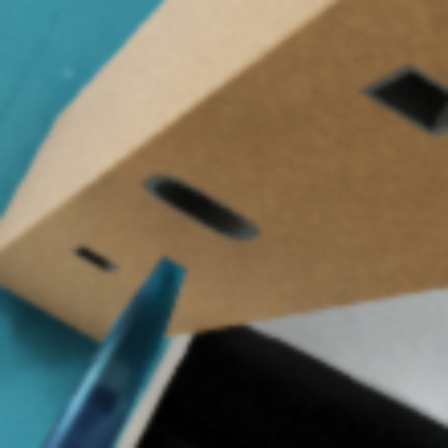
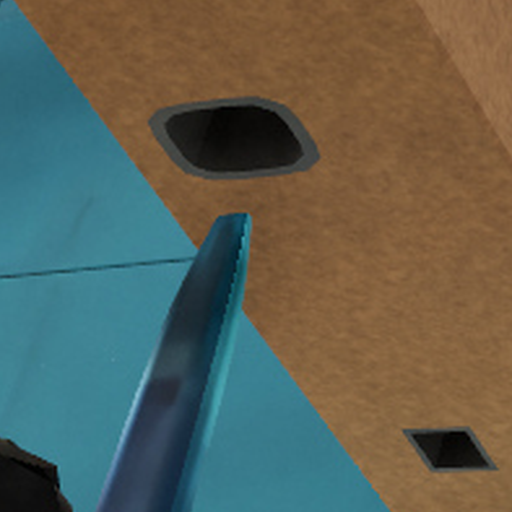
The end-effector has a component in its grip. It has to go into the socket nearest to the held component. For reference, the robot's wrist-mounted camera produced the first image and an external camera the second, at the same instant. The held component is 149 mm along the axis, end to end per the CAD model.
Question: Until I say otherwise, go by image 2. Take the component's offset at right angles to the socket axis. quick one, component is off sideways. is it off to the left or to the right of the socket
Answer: to the right

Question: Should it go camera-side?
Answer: Yes.

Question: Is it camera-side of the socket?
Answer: No.
